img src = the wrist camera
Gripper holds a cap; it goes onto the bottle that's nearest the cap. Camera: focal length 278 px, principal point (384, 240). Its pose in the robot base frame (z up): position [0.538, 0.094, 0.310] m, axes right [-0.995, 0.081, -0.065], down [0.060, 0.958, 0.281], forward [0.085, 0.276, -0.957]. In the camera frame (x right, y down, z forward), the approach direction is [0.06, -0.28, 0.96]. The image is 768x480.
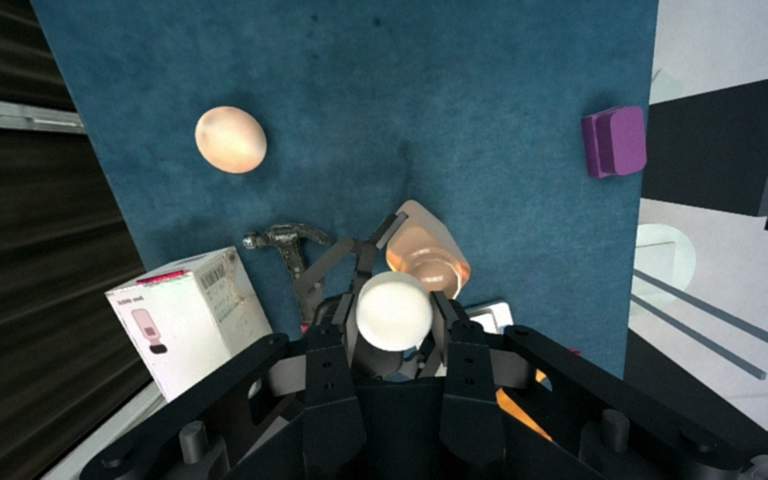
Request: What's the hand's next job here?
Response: Tilt the cap's rear end 3° left, pivoting on its leading end. Move the cap 24 mm right and 1 mm toward the camera. Then push it straight on.
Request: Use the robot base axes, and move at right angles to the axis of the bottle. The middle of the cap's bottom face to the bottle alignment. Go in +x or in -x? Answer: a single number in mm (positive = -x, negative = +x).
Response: 24
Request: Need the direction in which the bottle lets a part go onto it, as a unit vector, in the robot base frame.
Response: [0.00, 0.00, -1.00]
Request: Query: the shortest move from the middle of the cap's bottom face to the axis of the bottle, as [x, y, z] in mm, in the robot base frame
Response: [-24.1, -1.7, 0.0]
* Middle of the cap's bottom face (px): (393, 304)
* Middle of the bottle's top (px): (432, 284)
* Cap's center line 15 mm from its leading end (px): (394, 318)
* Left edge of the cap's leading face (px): (358, 307)
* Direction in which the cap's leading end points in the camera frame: [0.01, -0.27, 0.96]
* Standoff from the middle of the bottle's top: 20 mm
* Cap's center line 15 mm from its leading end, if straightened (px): (392, 318)
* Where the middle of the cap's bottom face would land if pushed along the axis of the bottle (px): (394, 288)
